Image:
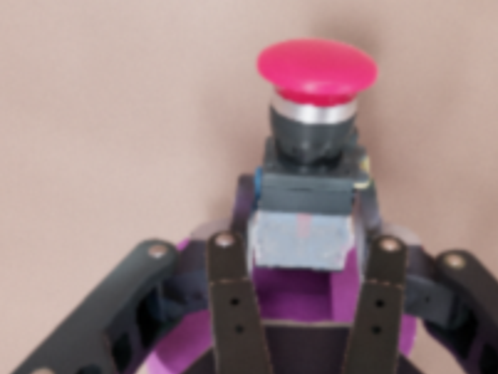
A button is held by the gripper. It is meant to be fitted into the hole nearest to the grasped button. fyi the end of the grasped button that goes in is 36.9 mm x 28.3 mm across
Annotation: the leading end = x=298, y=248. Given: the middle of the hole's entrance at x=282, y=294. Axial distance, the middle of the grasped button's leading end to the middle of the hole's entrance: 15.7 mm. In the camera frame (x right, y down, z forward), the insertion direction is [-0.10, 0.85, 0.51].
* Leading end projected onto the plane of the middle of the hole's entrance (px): x=295, y=278
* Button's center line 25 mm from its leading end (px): x=304, y=195
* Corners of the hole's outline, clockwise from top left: x=236, y=264, x=331, y=271, x=333, y=327, x=226, y=320
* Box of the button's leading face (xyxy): [255, 224, 342, 275]

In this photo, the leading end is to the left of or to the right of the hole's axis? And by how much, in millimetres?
4 mm right

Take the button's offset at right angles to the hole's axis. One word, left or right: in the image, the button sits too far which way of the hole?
right
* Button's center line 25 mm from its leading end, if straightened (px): x=304, y=195

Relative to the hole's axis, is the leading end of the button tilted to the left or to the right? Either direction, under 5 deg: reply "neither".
neither
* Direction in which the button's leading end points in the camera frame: [-0.09, 0.86, 0.51]

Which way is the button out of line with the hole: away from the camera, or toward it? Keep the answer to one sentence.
It is out of line away from the camera.

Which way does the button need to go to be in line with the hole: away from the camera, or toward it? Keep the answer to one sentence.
It needs to go toward the camera.

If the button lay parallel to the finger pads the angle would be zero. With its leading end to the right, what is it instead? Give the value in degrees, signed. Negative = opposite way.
-3
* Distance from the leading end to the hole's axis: 10 mm
